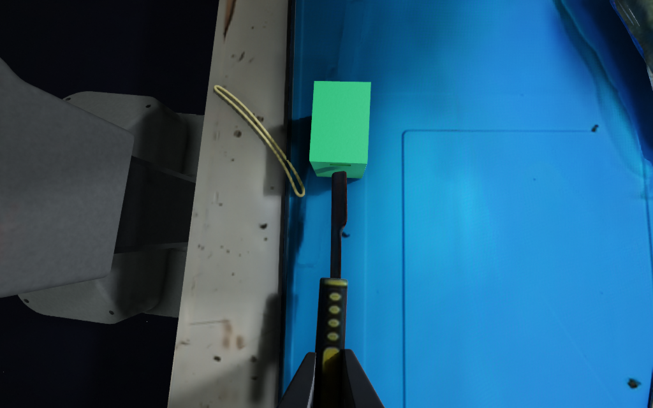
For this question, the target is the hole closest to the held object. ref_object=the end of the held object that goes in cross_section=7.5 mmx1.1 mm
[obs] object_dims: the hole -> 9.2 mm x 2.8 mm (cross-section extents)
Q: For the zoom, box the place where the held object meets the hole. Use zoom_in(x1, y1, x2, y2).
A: zoom_in(280, 140, 380, 240)
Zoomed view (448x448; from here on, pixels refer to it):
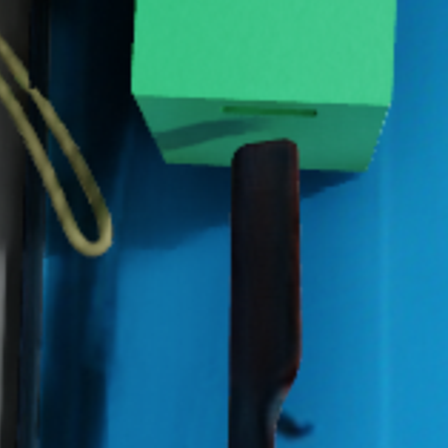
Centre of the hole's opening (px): (268, 111)
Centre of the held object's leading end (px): (267, 138)
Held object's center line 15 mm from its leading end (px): (259, 292)
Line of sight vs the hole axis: 76°
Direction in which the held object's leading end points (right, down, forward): [0.06, -0.97, 0.22]
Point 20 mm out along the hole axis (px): (257, 323)
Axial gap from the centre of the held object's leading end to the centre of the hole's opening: 2.3 mm
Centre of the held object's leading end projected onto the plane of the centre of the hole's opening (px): (268, 115)
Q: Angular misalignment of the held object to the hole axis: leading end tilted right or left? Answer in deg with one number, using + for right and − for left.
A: 0
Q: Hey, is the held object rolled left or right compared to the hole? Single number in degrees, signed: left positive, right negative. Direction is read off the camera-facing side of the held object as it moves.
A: -3
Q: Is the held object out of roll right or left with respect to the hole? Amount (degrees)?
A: 3° right
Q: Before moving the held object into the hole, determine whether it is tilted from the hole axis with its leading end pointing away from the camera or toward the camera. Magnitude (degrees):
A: 7° away
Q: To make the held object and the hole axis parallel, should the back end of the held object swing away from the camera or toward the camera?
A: Away
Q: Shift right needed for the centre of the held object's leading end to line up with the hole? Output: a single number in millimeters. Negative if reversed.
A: -0.1
